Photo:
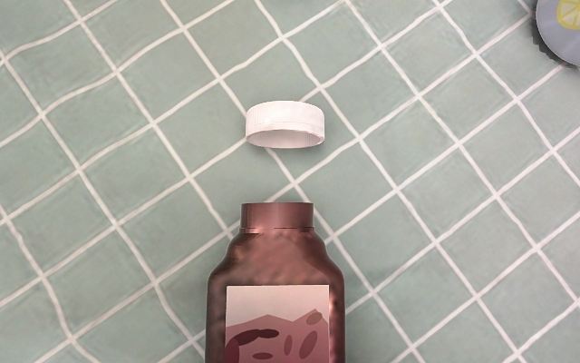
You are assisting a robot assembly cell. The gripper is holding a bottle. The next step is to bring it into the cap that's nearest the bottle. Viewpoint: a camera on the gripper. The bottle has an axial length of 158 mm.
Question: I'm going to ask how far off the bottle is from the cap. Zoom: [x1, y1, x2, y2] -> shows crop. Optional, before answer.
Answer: [130, 3, 490, 363]
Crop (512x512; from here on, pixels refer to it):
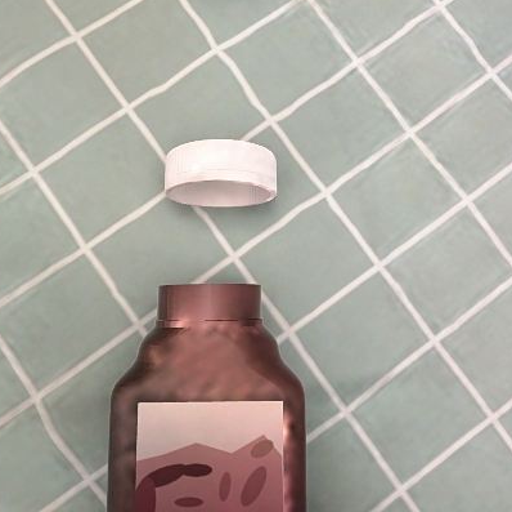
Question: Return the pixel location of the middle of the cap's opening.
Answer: (220, 195)
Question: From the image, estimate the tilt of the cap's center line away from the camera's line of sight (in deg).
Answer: 76
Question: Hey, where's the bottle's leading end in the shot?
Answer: (209, 285)
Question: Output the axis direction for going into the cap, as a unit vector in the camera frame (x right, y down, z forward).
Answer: [0.01, -1.00, 0.10]
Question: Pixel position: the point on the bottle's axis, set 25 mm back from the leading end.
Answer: (210, 358)
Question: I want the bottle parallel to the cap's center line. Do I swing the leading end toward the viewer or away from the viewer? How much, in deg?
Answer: 1° toward
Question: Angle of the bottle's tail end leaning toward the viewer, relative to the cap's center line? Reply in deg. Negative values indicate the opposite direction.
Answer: 1
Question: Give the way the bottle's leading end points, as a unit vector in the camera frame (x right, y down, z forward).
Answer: [-0.01, -0.99, 0.12]
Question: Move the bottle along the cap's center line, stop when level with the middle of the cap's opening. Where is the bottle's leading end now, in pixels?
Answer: (210, 193)
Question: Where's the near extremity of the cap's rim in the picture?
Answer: (221, 181)
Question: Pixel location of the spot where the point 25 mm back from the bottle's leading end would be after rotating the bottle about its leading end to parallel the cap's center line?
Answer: (209, 358)
